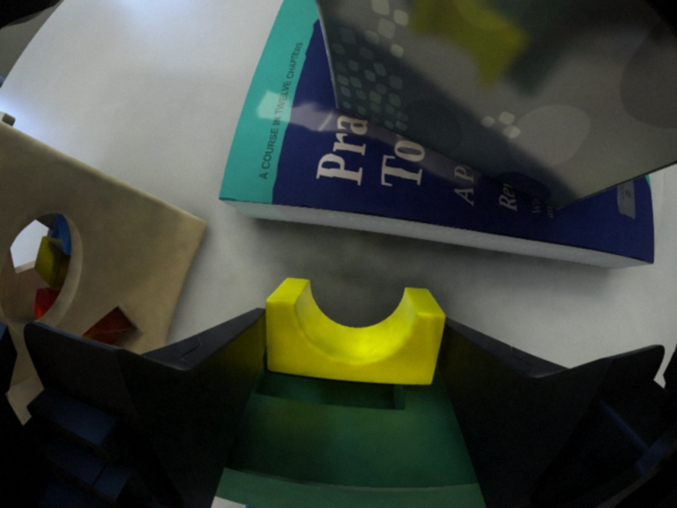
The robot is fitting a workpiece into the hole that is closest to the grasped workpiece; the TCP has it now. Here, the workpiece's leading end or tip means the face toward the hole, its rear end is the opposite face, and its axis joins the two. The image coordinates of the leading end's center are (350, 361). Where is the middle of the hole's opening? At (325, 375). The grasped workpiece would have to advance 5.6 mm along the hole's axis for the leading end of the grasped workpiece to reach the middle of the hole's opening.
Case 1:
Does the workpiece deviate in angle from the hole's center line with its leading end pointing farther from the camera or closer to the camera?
closer
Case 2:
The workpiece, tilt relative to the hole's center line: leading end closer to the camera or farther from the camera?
closer
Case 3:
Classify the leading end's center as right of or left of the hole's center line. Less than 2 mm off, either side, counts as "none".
right
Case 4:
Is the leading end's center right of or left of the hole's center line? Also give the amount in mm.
right, 9.8 mm
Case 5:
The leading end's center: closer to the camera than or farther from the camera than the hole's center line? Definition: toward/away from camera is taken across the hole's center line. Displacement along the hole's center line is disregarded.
farther
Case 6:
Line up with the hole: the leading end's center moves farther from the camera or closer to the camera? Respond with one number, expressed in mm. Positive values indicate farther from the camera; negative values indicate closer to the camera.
-3.8
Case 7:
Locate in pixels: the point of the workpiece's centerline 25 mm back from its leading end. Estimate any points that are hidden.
(356, 302)
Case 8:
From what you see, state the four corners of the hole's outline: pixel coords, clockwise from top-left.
(262, 344), (399, 358), (406, 410), (237, 389)
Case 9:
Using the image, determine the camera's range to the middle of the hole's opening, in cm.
12.1 cm
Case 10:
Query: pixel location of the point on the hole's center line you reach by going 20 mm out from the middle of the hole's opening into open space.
(326, 334)
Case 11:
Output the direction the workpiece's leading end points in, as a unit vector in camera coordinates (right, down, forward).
[-0.06, 0.98, 0.19]
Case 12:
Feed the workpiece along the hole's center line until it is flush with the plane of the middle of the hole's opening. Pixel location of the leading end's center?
(349, 371)
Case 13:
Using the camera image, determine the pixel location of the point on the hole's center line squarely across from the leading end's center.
(325, 365)
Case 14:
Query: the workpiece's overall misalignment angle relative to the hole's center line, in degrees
7 deg
